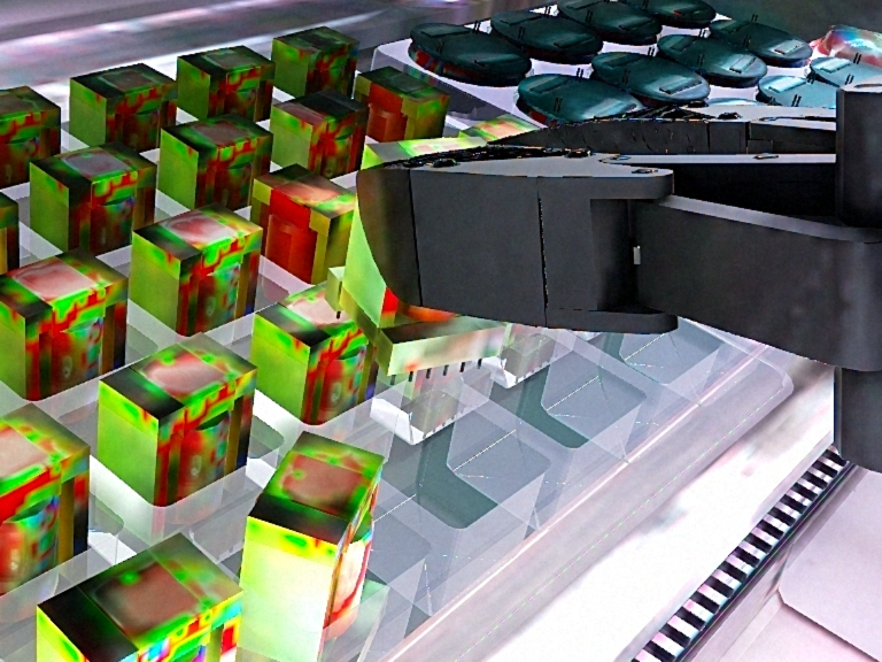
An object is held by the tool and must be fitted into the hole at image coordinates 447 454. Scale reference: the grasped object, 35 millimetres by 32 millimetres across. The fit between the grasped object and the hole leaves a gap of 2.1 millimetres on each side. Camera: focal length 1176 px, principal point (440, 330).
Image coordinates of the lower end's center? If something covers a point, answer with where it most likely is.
(406, 342)
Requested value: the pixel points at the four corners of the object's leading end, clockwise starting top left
(335, 317), (421, 304), (480, 369), (391, 385)
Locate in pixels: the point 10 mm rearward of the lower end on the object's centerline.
(413, 310)
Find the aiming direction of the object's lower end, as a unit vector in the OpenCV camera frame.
[-0.18, 0.83, 0.53]
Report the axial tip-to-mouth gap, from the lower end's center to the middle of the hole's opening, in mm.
20.7 mm
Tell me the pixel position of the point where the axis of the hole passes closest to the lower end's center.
(463, 389)
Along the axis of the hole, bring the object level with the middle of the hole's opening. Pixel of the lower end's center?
(394, 407)
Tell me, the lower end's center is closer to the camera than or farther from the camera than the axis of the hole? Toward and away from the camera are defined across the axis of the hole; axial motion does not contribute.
Farther
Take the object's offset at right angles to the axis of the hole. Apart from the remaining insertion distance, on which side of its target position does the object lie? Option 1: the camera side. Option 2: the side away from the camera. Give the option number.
2
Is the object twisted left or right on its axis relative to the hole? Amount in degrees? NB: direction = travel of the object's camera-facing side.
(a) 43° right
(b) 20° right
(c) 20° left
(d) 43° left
c
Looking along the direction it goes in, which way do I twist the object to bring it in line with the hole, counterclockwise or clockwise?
Twist it 20° counterclockwise.
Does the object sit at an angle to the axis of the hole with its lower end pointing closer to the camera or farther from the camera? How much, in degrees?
0°
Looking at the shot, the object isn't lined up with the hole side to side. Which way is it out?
Left
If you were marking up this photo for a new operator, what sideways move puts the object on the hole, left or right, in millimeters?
Right, 16.2 mm
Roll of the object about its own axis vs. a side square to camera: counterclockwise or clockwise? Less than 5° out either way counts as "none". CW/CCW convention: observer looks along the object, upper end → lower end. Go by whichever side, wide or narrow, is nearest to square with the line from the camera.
Counterclockwise
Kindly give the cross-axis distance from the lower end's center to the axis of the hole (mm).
22.1 mm
